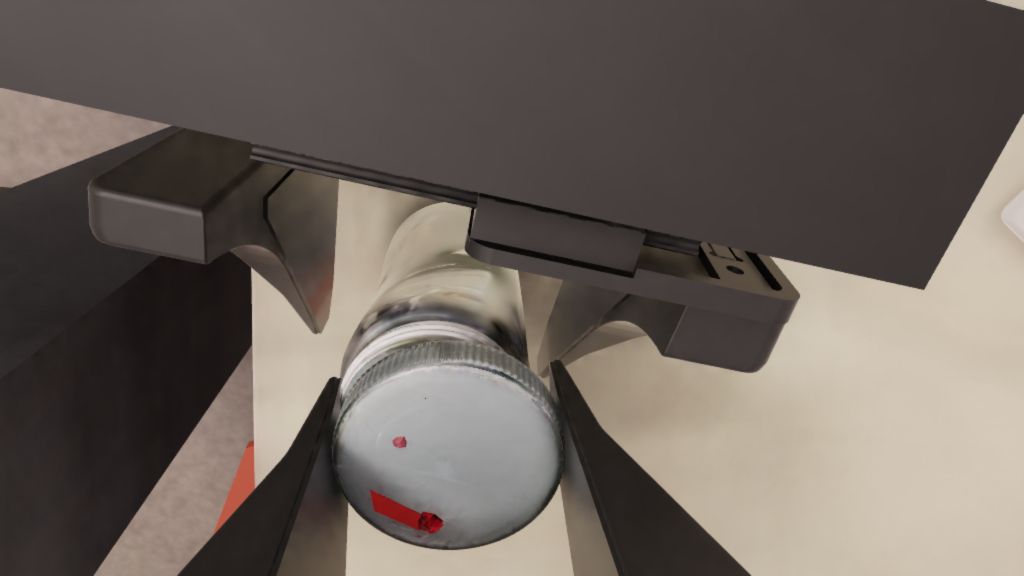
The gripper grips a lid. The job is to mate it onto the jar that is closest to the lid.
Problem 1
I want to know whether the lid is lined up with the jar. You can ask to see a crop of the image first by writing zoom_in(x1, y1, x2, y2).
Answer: zoom_in(210, 146, 640, 576)
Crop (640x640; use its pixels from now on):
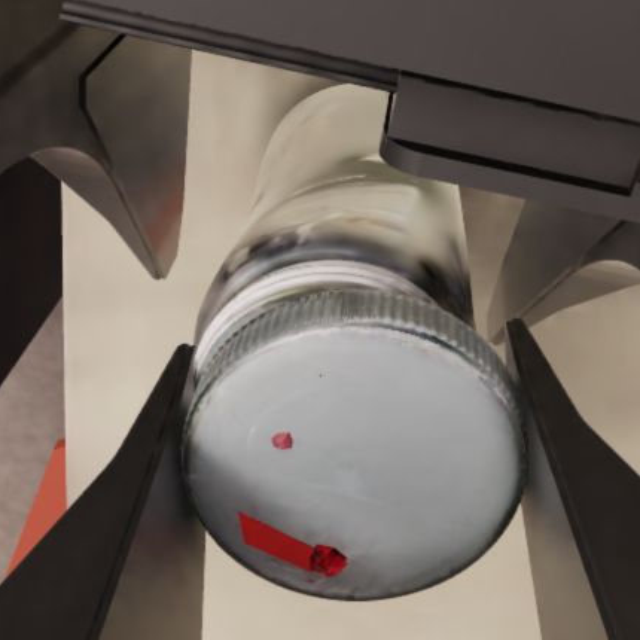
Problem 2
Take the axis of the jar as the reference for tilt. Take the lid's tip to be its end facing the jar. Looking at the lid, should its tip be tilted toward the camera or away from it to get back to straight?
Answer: away
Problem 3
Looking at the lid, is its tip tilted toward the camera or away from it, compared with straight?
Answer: toward
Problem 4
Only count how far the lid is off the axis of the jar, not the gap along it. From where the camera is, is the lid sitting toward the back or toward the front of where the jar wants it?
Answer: back
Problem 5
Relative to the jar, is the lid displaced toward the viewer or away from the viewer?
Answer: Away from the viewer
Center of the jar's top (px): (330, 411)
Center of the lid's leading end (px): (359, 431)
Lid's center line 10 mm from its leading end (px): (355, 472)
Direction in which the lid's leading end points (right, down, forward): [-0.03, -0.41, 0.91]
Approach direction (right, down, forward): [-0.04, -0.38, 0.92]
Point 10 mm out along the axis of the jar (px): (325, 448)
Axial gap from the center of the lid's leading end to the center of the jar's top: 3.8 mm
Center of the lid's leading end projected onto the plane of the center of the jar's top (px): (360, 418)
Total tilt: 2 deg
